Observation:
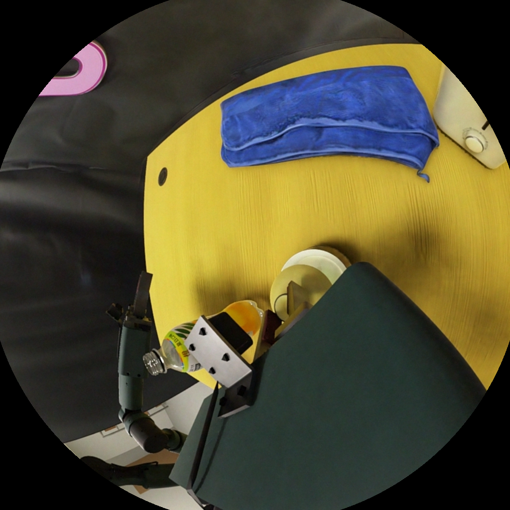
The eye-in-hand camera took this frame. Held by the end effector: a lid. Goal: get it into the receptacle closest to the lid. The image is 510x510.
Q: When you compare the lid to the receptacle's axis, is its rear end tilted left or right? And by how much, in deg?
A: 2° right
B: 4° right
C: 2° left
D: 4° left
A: D
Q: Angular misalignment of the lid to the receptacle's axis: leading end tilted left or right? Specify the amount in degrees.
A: 4° right
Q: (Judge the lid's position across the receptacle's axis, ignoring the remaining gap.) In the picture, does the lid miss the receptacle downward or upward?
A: It misses downward in the picture.
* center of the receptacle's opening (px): (313, 288)
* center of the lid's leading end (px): (301, 300)
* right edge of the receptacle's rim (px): (350, 293)
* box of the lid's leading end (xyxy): [270, 264, 336, 334]
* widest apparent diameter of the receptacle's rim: 74 px
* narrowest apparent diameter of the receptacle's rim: 70 px
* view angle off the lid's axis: 28°
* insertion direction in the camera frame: [0.56, -0.08, 0.83]
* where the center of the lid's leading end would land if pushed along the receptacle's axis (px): (309, 293)
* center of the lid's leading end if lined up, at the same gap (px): (305, 295)
